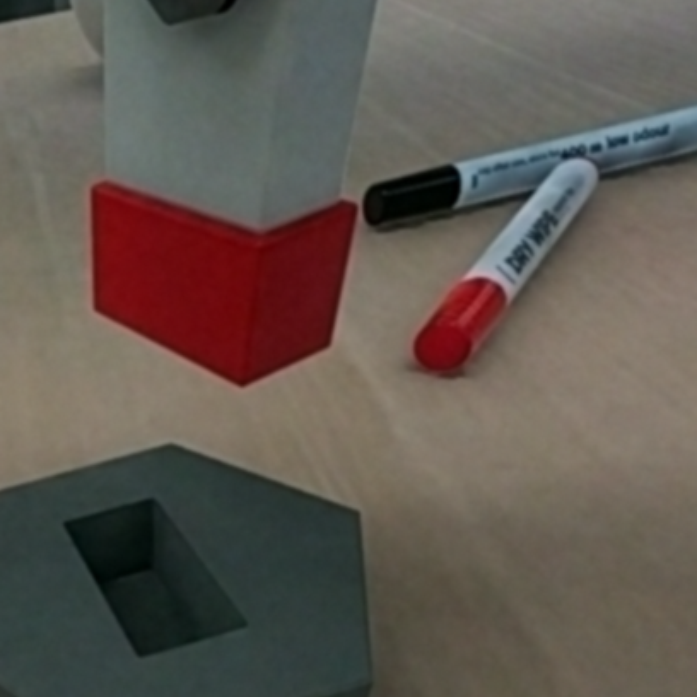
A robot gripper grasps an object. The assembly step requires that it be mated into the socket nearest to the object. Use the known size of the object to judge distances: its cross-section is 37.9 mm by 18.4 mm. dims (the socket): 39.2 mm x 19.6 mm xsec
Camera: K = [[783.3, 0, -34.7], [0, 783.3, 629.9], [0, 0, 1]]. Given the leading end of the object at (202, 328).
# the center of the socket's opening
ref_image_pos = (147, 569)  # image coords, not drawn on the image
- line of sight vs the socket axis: 48 degrees
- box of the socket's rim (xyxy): [61, 496, 250, 658]
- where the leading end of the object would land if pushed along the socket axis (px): (191, 497)

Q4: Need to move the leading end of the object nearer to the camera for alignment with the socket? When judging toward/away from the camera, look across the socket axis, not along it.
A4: yes

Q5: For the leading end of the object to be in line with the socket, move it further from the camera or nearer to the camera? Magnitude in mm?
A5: 21.7 mm nearer
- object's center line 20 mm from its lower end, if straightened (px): (211, 199)

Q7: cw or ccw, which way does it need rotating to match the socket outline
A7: cw

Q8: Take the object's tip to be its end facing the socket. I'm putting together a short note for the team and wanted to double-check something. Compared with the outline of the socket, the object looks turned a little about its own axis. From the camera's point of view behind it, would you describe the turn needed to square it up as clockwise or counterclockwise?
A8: Clockwise
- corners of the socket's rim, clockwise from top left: (61, 522), (154, 496), (250, 626), (138, 658)
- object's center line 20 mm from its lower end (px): (213, 199)
